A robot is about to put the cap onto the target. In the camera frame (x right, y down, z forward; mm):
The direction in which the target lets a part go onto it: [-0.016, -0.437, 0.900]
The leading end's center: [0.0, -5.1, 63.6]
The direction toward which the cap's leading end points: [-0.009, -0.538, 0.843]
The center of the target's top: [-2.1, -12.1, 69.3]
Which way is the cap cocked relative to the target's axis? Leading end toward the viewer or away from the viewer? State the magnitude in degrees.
6.7° toward
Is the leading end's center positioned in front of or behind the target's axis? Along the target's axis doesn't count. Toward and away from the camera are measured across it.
behind
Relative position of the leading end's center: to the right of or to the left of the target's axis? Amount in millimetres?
2.0 mm right
